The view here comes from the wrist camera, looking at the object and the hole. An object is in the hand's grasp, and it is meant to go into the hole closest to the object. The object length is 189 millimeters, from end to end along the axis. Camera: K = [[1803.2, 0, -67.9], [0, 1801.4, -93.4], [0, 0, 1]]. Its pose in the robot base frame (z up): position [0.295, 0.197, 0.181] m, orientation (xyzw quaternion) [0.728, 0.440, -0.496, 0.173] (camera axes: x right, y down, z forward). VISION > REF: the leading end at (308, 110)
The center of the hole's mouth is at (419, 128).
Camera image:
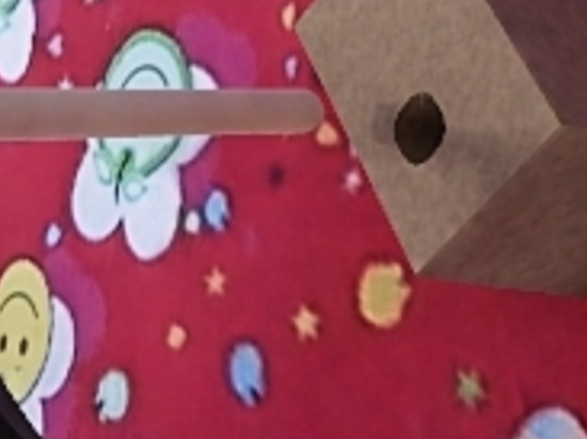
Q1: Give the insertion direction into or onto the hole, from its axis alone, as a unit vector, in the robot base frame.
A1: [0.00, 0.00, -1.00]

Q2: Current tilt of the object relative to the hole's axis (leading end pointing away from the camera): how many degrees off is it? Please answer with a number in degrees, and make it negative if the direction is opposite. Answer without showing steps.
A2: +22

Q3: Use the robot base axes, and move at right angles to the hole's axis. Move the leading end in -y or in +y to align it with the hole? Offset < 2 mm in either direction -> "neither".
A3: +y

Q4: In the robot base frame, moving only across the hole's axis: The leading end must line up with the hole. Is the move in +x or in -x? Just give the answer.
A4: +x

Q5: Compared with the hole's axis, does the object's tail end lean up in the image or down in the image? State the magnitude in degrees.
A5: 5° down

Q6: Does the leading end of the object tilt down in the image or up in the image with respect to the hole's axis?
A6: up

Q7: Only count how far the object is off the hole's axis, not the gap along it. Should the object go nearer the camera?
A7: Yes

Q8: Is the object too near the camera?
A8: No

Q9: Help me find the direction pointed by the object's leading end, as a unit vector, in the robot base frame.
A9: [-0.29, -0.26, -0.92]

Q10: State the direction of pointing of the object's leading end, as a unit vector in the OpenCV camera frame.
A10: [0.65, 0.08, 0.75]

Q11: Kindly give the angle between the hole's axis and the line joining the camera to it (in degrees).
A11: 47

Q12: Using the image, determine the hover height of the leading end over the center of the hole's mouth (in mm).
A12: 11.4

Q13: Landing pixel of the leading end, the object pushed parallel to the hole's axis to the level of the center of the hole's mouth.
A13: (380, 123)

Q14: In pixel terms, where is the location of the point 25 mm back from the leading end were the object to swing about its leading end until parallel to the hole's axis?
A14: (137, 81)
